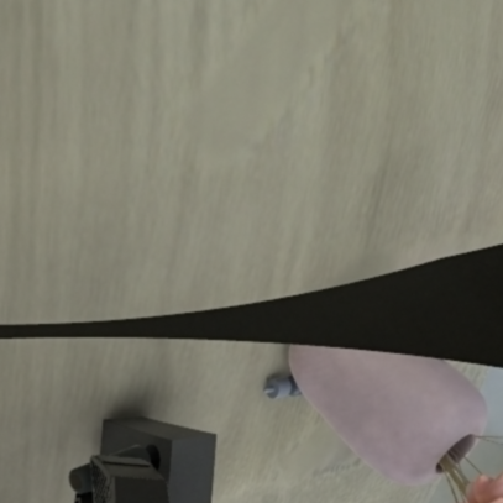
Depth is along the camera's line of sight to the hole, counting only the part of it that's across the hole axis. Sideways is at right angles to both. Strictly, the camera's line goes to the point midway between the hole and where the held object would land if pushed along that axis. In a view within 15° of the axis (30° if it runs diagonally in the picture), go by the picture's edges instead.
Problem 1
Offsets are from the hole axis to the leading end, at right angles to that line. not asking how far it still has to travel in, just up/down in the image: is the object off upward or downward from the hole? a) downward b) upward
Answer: b

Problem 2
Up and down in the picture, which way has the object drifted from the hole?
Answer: Up

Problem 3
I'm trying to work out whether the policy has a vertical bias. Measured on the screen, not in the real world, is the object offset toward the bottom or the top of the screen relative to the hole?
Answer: Top

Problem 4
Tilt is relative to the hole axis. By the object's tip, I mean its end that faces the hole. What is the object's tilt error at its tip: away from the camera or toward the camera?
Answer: The tip is off by 9.5° away from the camera.

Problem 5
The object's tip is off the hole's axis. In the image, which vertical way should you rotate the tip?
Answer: Down

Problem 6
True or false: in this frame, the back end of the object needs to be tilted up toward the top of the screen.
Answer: True

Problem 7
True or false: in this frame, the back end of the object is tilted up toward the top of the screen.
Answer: False

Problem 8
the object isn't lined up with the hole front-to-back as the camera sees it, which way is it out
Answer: forward, toward the camera

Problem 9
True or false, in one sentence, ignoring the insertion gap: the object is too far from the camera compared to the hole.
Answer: False, it is not too far from the camera.

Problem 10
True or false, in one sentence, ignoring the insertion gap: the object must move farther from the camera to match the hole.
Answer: True, it must move farther from the camera.
